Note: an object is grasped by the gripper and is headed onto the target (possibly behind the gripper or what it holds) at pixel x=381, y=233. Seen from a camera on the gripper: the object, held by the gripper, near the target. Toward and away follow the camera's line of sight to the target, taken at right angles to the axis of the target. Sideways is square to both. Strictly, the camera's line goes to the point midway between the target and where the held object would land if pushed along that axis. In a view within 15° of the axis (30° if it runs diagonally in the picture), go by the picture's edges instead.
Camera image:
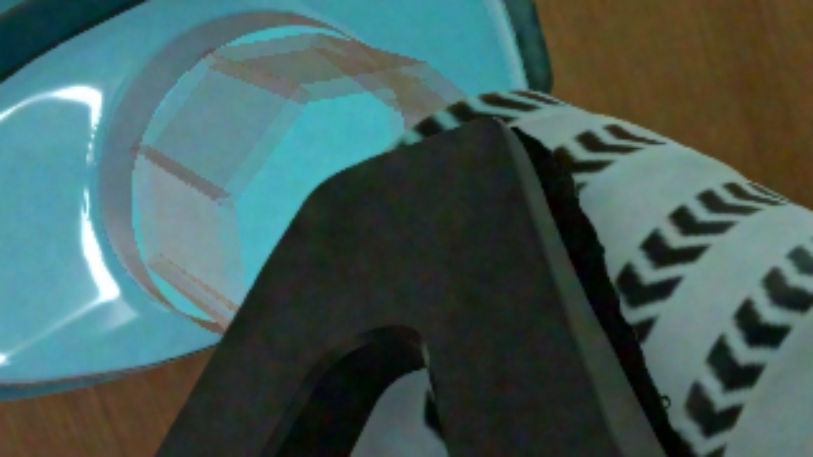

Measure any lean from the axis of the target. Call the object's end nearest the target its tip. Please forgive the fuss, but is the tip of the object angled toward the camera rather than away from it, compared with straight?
Yes
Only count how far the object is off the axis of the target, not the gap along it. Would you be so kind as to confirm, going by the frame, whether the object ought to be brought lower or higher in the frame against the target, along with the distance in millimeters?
Higher, 1.7 mm
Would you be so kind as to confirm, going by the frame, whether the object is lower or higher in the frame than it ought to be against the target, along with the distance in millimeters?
Lower, 1.7 mm
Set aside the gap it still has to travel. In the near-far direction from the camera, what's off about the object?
It's too far from the camera.
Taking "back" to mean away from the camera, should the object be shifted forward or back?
forward
